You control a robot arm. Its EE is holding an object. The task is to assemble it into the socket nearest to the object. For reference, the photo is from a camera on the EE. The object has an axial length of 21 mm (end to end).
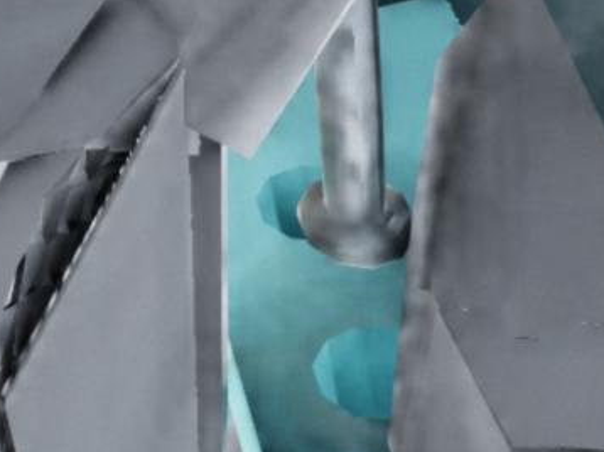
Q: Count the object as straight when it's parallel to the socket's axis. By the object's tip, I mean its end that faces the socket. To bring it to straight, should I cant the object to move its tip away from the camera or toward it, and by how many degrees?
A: Tip toward the camera, 2°

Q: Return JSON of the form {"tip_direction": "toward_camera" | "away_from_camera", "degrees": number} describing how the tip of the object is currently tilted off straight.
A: {"tip_direction": "away_from_camera", "degrees": 2}

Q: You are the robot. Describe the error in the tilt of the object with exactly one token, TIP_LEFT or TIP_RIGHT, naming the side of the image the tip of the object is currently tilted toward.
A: TIP_LEFT
